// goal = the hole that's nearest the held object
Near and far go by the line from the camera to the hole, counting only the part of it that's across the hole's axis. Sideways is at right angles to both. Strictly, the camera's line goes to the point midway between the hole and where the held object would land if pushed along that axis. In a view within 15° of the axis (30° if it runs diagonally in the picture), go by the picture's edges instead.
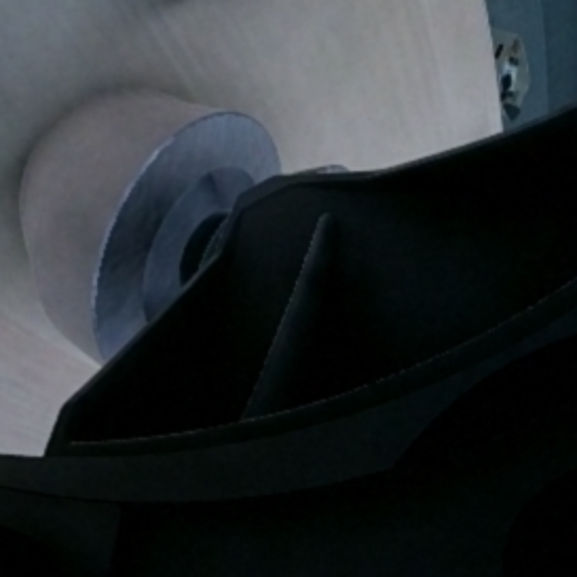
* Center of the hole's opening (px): [212, 260]
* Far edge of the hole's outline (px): [252, 275]
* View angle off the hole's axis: 59°
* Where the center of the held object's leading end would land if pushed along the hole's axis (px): [205, 254]

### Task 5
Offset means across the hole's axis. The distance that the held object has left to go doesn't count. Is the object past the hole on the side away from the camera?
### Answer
No

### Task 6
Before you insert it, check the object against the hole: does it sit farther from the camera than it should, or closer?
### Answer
Closer

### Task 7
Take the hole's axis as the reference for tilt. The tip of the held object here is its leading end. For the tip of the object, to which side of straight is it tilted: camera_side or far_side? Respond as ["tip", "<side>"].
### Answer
["tip", "far_side"]

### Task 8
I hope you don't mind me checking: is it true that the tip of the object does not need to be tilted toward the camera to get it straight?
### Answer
No
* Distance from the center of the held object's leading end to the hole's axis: 5 mm
